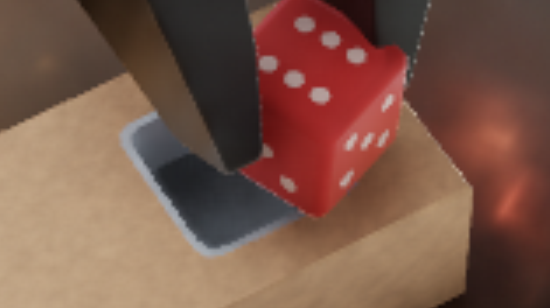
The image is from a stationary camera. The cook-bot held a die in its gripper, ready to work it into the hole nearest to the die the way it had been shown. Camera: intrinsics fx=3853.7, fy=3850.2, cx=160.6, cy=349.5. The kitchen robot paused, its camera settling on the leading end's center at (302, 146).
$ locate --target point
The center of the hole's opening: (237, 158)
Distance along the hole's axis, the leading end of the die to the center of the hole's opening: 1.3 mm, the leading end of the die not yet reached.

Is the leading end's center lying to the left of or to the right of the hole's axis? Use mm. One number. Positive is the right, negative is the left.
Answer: 6
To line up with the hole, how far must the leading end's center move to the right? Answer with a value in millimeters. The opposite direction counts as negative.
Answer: -6
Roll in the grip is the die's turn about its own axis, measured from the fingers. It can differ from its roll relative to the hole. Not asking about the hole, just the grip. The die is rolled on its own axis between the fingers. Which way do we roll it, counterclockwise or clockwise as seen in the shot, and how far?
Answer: Clockwise, 20°
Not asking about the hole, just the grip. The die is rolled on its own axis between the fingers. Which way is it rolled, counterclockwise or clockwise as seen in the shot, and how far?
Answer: Counterclockwise, 20°
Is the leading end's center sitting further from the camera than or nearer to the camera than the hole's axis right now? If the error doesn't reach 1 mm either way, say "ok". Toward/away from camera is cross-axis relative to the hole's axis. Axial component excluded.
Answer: ok
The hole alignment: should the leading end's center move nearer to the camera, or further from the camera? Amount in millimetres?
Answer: nearer, 1 mm
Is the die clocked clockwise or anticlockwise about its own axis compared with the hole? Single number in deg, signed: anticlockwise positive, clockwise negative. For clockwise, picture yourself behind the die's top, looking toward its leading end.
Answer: 23
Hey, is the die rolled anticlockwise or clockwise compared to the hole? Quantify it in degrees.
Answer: anticlockwise, 23°
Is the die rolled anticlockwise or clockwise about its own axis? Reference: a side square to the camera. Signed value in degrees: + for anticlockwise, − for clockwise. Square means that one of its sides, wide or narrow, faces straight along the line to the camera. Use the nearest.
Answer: -31
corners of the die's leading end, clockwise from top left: (286, 66), (402, 137), (319, 229), (202, 155)
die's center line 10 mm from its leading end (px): (309, 85)
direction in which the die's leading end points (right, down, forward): [-0.03, 0.54, 0.84]
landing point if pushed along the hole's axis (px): (302, 154)
